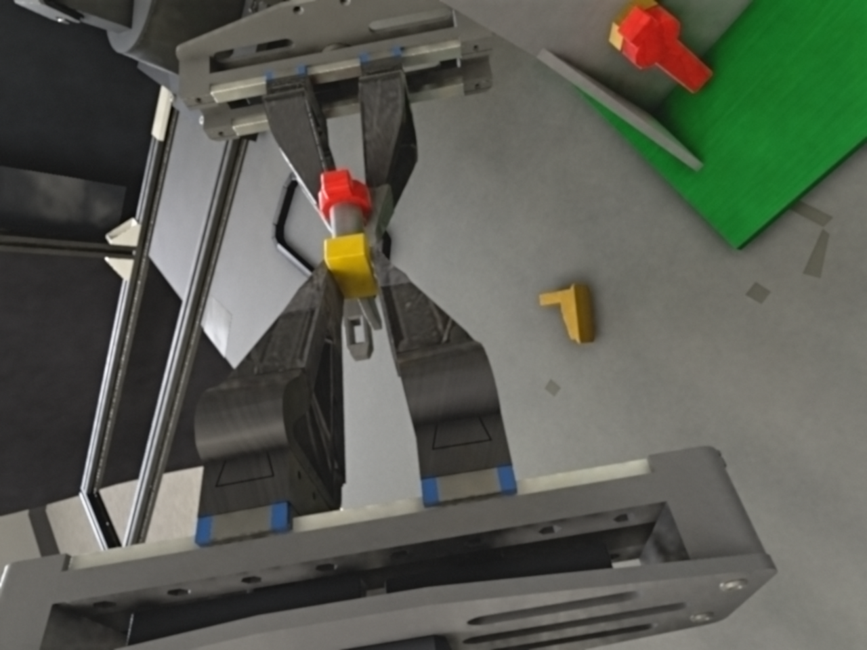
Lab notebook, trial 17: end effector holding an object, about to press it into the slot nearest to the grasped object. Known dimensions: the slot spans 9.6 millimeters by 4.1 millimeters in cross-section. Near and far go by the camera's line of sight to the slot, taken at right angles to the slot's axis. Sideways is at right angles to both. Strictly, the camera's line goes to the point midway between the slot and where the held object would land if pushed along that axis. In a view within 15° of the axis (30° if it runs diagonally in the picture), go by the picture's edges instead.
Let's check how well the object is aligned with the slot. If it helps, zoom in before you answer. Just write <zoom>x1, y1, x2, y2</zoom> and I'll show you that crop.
<zoom>320, 260, 430, 370</zoom>
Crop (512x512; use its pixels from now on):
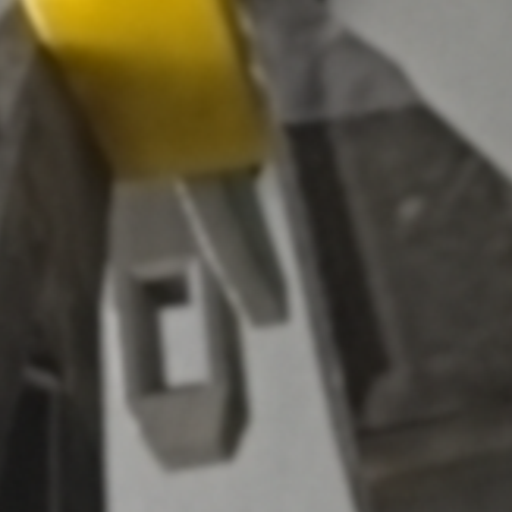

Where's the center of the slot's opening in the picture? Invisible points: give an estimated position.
[168, 326]

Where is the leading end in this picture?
[269, 308]

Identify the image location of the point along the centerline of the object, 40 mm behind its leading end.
[145, 8]

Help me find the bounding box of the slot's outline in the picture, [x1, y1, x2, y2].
[134, 263, 202, 389]

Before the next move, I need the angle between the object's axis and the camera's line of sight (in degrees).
32°

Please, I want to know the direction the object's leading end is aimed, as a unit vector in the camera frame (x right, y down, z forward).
[0.12, 0.49, 0.86]

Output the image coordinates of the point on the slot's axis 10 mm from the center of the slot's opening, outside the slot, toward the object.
[138, 279]

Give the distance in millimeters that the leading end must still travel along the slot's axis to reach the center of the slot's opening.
3.2 mm

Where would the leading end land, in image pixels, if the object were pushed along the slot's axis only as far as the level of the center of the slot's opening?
[277, 322]

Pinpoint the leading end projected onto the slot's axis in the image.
[158, 311]

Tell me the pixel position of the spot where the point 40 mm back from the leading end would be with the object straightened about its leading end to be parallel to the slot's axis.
[150, 84]

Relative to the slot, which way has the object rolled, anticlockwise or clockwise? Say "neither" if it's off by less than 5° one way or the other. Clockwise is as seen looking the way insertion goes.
neither

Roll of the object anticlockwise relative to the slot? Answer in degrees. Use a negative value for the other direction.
-2

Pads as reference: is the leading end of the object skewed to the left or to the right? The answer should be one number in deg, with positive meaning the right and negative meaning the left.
1

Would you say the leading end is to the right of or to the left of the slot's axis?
right

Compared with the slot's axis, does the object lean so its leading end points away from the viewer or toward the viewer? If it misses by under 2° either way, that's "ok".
toward

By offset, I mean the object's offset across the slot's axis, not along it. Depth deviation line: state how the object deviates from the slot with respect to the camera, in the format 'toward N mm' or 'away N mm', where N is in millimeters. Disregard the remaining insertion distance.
toward 4.6 mm

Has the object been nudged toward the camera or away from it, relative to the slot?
Toward it
